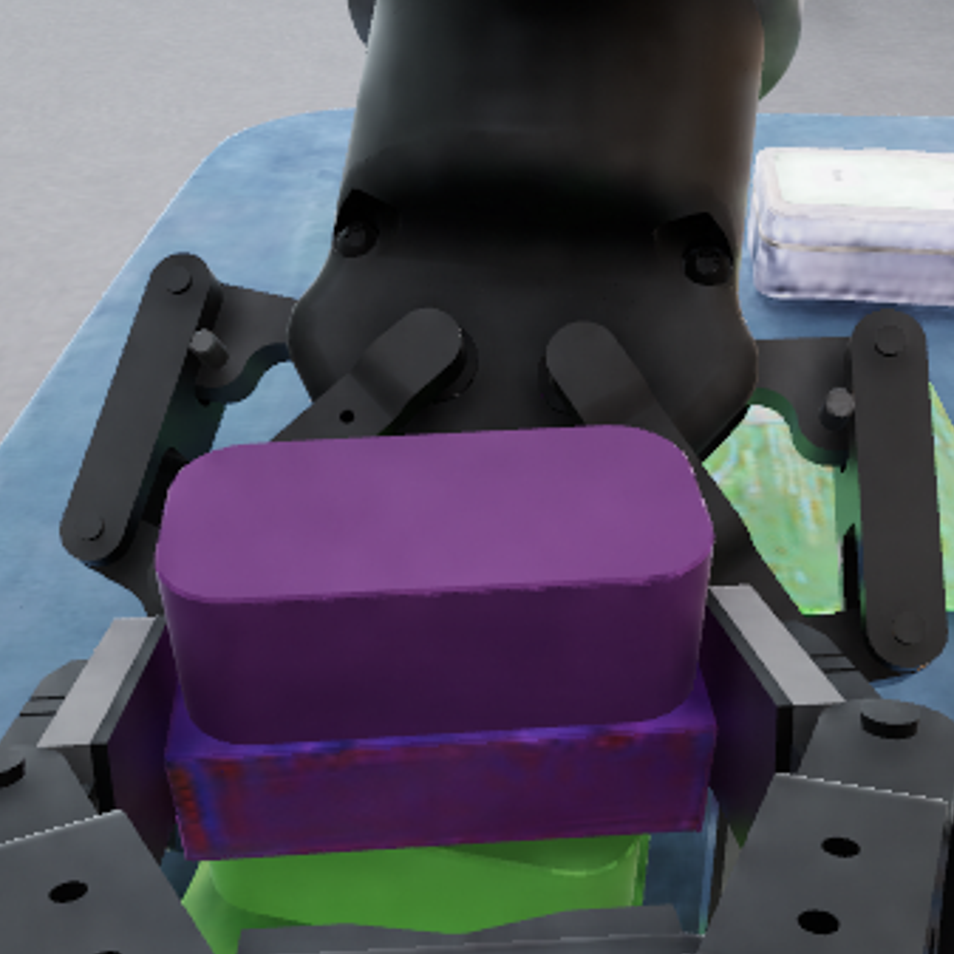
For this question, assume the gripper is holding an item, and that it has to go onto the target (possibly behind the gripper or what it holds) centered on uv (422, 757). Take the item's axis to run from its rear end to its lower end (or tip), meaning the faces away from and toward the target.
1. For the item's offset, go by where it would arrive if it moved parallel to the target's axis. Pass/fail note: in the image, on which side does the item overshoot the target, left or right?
Right
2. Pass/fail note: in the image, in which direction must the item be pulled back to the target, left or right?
Left
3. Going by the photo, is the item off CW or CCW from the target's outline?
It's off 16° CCW.
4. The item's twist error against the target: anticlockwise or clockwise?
The twist error is anticlockwise.
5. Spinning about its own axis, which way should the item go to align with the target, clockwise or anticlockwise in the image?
It should go clockwise.
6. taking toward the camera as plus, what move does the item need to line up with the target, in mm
-1.6 mm
